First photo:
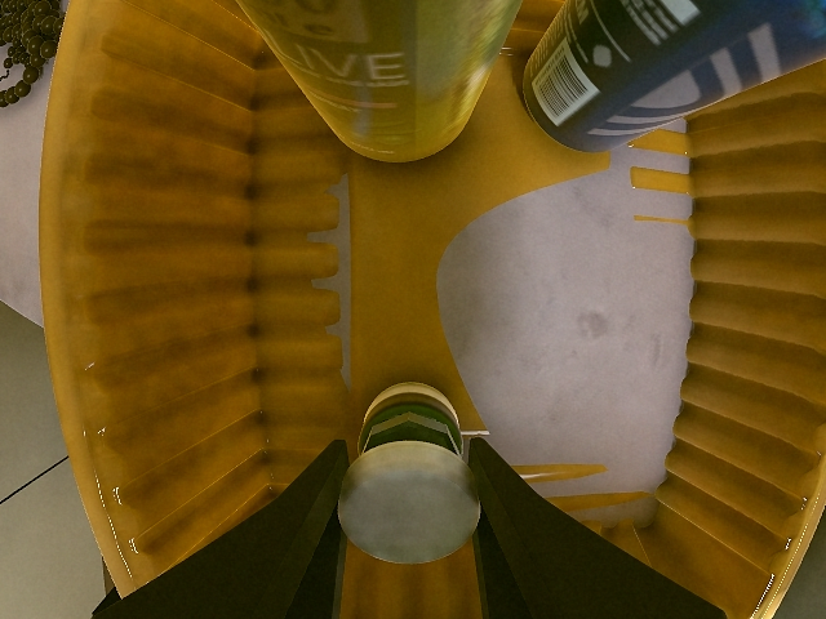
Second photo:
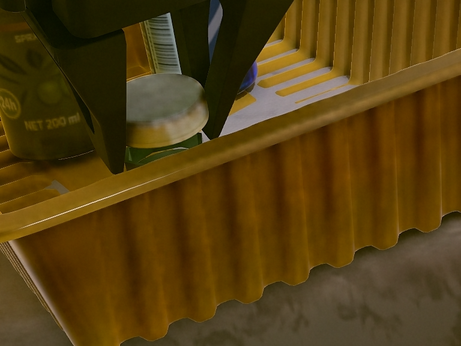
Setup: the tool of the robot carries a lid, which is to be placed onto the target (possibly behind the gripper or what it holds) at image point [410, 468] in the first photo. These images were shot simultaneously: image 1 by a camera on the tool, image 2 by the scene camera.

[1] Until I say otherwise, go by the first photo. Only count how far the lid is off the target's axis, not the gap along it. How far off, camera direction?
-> 2.3 mm too far from the camera.
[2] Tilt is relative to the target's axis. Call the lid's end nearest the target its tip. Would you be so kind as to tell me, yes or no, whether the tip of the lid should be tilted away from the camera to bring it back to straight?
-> Yes
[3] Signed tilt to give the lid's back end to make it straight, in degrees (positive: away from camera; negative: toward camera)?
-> -9°
